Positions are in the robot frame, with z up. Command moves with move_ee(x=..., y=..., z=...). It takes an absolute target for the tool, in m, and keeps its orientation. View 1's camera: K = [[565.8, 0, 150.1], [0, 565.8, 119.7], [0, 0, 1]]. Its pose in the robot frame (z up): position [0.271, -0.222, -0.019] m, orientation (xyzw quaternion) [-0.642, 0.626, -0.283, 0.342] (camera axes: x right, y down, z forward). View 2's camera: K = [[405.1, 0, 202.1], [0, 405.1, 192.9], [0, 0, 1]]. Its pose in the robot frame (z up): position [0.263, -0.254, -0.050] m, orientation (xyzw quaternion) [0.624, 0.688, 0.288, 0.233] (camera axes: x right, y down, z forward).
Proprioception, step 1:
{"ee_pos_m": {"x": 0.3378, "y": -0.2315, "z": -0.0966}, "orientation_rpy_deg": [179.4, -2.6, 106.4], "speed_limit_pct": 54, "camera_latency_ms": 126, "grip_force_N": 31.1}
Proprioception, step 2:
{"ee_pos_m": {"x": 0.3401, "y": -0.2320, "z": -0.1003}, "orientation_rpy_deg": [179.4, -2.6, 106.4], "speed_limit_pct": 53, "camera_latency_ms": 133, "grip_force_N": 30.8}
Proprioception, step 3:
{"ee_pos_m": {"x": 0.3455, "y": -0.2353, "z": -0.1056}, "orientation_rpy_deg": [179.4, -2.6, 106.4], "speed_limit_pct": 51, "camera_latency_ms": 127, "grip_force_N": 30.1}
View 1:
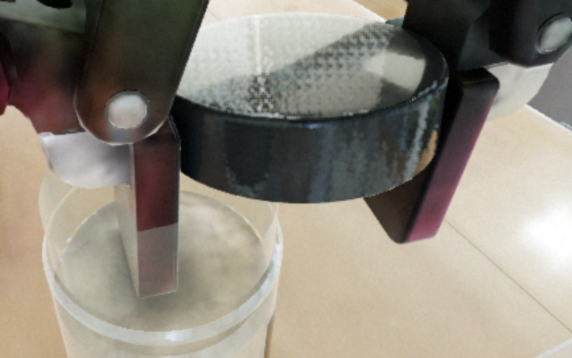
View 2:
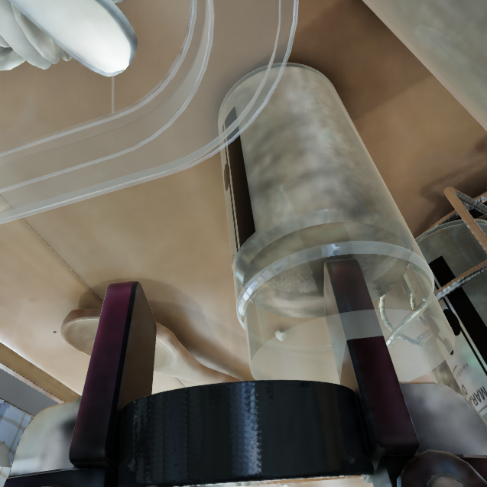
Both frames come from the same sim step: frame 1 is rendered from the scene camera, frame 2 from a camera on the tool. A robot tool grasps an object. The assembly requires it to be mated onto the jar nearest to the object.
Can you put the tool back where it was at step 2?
move_ee(x=0.3401, y=-0.2320, z=-0.1003)
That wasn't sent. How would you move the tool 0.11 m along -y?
move_ee(x=0.3455, y=-0.3453, z=-0.1056)
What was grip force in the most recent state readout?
30.1 N
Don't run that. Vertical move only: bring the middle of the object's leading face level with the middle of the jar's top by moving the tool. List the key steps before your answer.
Now at {"x": 0.3455, "y": -0.2353, "z": -0.1056}
Move by {"x": 0.0000, "y": 0.0000, "z": -0.0055}
x: 0.3455 + 0.0000 = 0.3455
y: -0.2353 + 0.0000 = -0.2353
z: -0.1056 - 0.0055 = -0.1111
Final answer: move_ee(x=0.3455, y=-0.2353, z=-0.1111)
